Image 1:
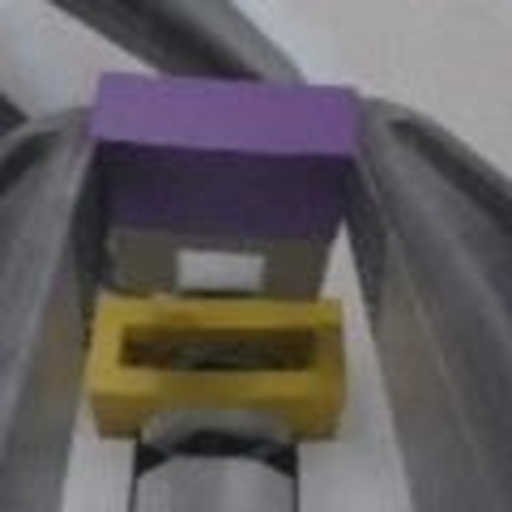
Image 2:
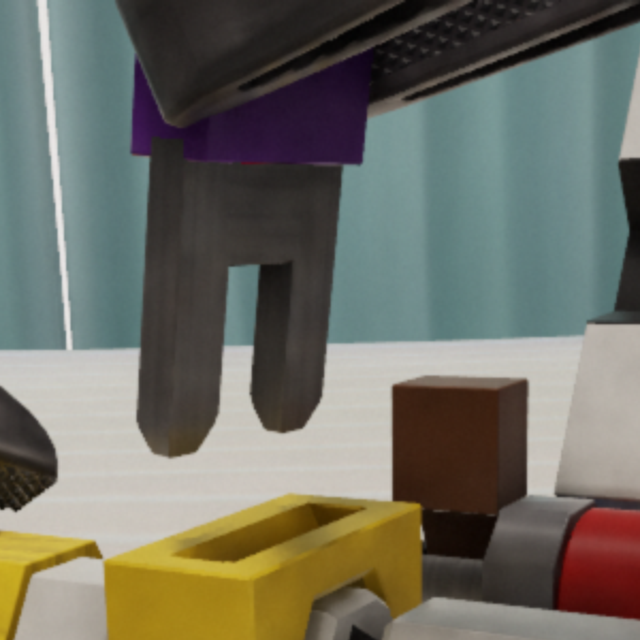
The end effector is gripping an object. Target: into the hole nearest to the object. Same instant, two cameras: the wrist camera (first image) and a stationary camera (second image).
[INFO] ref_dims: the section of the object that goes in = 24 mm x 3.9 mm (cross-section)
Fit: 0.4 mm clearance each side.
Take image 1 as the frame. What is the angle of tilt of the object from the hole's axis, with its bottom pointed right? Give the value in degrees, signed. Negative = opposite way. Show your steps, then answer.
Bottom at [219, 293]
30 mm back along its center line: [223, 179]
If it were straight, that would be at [219, 152]
The difference has a component of 3.3 px right
At about 9.98 px/mm, that's 3.3 / 9.98 = 0.3 mm
Its back end leans asin(0.3 / 30) = 1° that way, so its bottom points left
Answer: -1
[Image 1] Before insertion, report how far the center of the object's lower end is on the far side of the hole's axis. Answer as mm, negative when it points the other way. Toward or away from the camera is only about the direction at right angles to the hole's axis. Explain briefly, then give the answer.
Image 1: bottom at [219, 293], hole at [217, 349]
Image 2: bottom at [232, 441], hole at [274, 530]
Let g be the gap along the axis, d the offset away from image 1's camera, and s the offset to the right in image 1
s ≈ 0.2 mm
In image 1 it looks 7.4 mm out along the axis: 0.44 g + 0.9 d = 7.4
In image 2 it looks 8.2 mm out along the axis: 0.98 g + 0.1 d + 0.19 s = 8.2
Solving: g = 7.9 mm, d = 4.4 mm
Answer: 4.4
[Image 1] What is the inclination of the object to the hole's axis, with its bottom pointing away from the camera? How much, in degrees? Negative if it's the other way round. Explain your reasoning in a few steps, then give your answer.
Bottom at [219, 293]
30 mm back along its center line: [223, 179]
If it were straight, that would be at [219, 152]
The difference has a component of 26.6 px toward the camera
At about 7.6 px/mm, that's 26.6 / 7.6 = 3.5 mm
Its back end leans asin(3.5 / 30) = 7° that way, so its bottom points away from the camera
Answer: 7
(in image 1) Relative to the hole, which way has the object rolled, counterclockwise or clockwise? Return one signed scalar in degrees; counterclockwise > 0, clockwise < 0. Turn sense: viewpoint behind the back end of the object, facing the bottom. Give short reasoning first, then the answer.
Across its bottom, its midline runs from [128, 284] to [311, 298]
Matched to the hole, that would run from [128, 289] to [311, 292]
So it's rolled about 4° clockwise
Answer: -4
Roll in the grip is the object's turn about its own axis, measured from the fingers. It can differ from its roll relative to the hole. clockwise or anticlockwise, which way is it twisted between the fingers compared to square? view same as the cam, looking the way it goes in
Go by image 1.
clockwise
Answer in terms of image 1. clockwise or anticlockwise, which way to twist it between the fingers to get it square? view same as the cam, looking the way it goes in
anticlockwise
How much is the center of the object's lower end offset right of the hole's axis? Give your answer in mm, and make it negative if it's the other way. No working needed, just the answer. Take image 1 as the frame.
0.2
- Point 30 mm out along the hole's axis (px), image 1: [217, 227]
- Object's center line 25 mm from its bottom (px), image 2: [252, 155]
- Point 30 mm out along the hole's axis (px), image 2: [264, 188]
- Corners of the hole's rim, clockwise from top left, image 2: [169, 555], [310, 502], [368, 507], [232, 562]
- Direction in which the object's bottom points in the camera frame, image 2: [-0.06, 0.95, 0.31]
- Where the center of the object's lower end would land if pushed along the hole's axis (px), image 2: [235, 526]
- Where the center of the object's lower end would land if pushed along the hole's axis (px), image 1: [219, 321]
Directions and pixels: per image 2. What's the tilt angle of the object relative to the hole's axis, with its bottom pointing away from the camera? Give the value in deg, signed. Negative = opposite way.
3
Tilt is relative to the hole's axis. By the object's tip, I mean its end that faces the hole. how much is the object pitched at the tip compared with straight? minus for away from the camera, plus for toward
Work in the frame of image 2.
-3°
